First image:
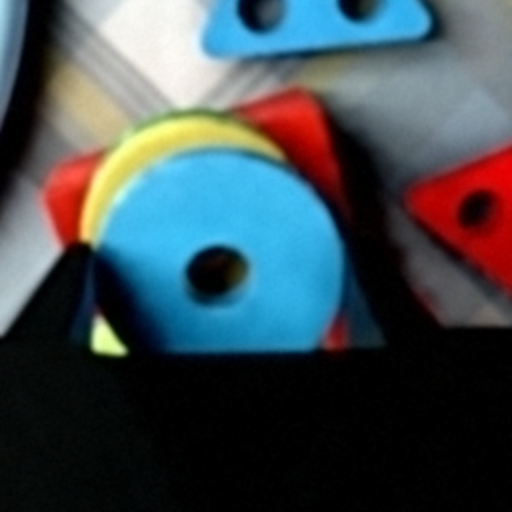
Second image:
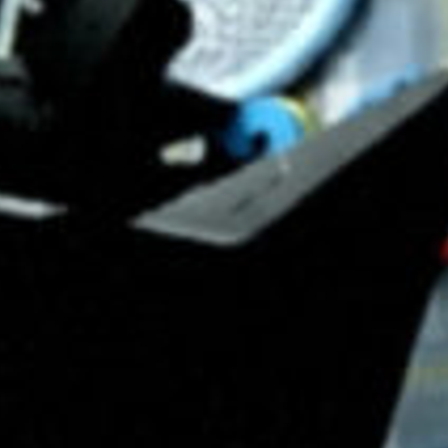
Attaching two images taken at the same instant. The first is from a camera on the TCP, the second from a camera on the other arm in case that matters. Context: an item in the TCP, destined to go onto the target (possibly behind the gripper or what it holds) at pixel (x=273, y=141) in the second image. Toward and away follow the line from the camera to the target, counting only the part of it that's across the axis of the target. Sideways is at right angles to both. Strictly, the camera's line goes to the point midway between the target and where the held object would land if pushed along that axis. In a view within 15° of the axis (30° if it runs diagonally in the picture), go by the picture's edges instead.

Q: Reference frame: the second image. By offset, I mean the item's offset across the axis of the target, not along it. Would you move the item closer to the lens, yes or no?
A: No
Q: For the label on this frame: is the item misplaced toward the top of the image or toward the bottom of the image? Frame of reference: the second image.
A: Bottom
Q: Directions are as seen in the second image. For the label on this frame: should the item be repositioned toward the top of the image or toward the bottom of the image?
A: Top
